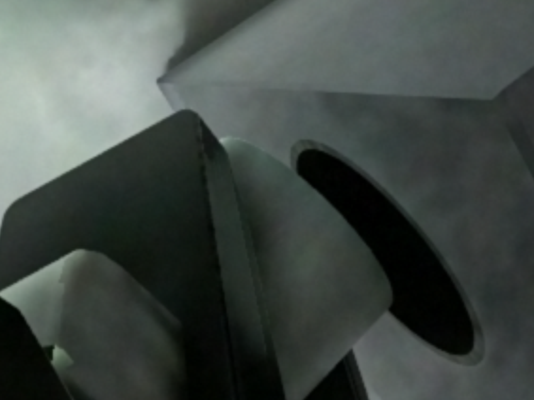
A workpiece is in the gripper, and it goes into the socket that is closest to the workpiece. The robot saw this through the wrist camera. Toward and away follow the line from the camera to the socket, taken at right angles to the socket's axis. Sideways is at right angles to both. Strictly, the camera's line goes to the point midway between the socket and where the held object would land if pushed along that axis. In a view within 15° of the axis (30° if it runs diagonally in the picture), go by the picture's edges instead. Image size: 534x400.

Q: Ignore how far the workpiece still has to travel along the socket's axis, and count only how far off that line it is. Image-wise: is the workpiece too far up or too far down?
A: Too far up
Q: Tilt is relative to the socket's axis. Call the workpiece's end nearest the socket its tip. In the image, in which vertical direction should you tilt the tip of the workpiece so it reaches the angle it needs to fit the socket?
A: Down
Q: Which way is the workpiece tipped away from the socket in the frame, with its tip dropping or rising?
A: rising
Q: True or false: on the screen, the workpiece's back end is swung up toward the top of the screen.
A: False
